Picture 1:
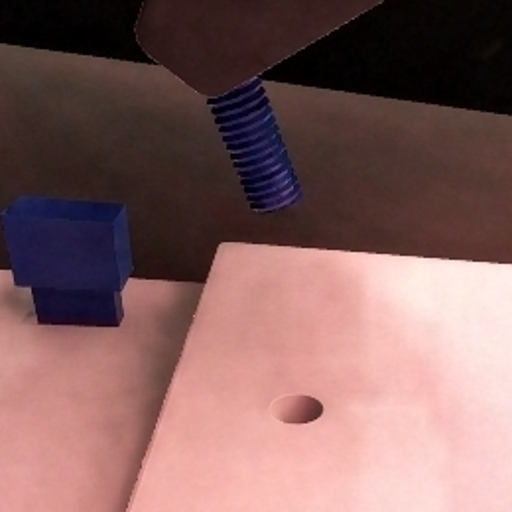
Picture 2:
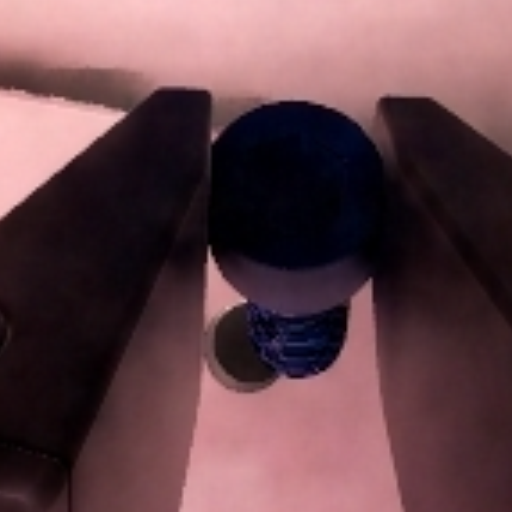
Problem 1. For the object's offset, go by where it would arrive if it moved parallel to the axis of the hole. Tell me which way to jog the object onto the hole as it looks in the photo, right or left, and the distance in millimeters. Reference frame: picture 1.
Right, 3.5 millimeters
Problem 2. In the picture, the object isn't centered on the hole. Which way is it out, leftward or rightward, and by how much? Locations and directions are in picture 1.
Leftward, 3.5 mm
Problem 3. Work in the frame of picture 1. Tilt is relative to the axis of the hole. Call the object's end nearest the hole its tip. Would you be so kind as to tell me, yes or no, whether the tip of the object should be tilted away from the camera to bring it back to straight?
No
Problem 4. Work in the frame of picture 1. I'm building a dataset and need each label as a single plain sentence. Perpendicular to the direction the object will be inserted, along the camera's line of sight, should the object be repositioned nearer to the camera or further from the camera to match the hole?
It should be repositioned nearer to the camera.
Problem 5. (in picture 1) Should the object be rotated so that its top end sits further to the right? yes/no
yes
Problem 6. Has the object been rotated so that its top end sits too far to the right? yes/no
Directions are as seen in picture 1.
no
